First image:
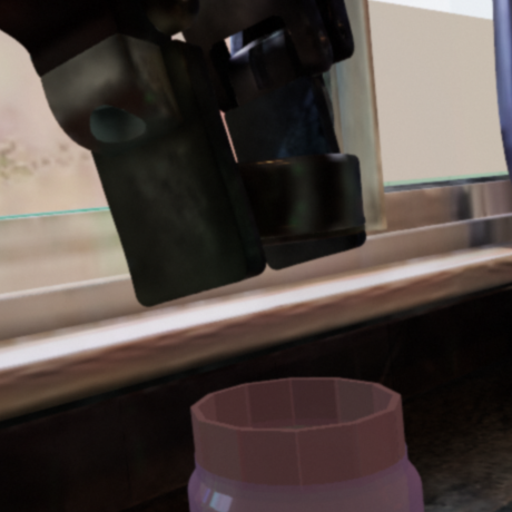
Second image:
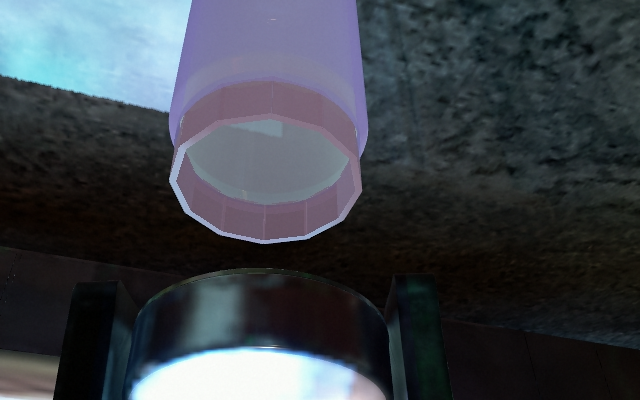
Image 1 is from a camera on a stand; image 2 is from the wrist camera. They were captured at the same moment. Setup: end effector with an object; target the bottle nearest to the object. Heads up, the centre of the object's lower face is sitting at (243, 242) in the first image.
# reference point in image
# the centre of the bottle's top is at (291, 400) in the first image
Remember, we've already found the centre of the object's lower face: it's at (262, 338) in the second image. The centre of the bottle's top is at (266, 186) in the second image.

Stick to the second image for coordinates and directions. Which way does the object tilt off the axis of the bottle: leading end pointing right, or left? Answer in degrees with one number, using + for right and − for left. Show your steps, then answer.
Leading end at (262, 338)
10 mm back along its center line: (260, 391)
If it were straight, that would be at (260, 392)
The difference has a component of 0.0 px left
At about 5.96 px/mm, that's 0.0 / 5.96 = 0.0 mm
Its rear end leans asin(0.0 / 10) = 0° that way
=> 0
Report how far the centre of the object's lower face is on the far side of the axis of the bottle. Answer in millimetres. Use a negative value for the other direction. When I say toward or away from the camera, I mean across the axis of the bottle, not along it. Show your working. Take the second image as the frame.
The second image: leading end at (262, 338), bottle at (266, 186)
The first image: leading end at (243, 242), bottle at (291, 400)
Let g be the gap along the axis, d the offset away from the second image's camera, and s the offset to the right in the second image
s ≈ 0.5 mm
In the second image it looks 27.2 mm out along the axis: 0.74 g + 0.67 d = 27.2
In the first image it looks -6.2 mm across the axis (right is positive): -0.87 d - 0.49 s = -6.2
Solving: g = 30.6 mm, d = 6.8 mm
=> 6.8
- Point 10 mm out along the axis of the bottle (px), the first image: (286, 348)
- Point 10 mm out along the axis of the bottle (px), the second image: (265, 224)
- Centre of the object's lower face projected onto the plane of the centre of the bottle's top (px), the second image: (268, 208)
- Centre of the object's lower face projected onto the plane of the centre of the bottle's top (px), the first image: (259, 399)
